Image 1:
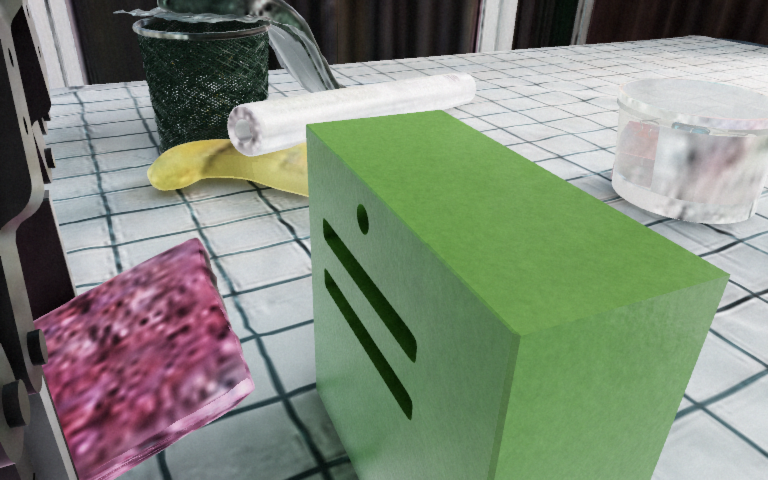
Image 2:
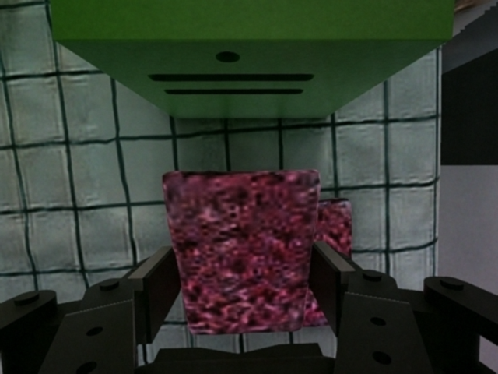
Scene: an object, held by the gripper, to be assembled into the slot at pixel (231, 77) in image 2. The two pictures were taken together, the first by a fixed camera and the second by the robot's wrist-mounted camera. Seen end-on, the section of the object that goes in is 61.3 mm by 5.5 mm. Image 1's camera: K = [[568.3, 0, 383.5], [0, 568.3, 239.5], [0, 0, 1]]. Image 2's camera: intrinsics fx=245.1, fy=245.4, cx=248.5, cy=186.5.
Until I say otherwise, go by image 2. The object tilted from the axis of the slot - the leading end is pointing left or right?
Left
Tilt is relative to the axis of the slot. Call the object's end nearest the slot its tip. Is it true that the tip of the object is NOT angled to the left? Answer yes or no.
no
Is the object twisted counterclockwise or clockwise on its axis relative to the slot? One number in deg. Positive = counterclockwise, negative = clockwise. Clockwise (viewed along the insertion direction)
-1
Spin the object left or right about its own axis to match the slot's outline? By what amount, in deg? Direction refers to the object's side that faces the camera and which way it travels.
1° left
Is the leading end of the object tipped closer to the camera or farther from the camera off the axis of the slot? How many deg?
21° closer
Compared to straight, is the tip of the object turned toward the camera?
Yes
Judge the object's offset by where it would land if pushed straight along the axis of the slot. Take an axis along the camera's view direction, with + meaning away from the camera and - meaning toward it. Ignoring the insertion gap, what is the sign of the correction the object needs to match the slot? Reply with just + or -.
+
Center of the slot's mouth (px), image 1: (362, 279)
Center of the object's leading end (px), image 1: (225, 297)
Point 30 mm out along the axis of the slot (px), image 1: (248, 304)
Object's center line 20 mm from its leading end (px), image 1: (144, 342)
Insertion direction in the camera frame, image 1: [0.91, -0.18, 0.37]
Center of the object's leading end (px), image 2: (240, 170)
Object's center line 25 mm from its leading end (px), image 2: (242, 225)
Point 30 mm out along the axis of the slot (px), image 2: (232, 155)
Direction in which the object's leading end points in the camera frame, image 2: [-0.01, -0.90, -0.44]
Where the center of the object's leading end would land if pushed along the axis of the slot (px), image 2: (239, 72)
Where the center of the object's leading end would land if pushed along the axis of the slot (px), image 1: (367, 267)
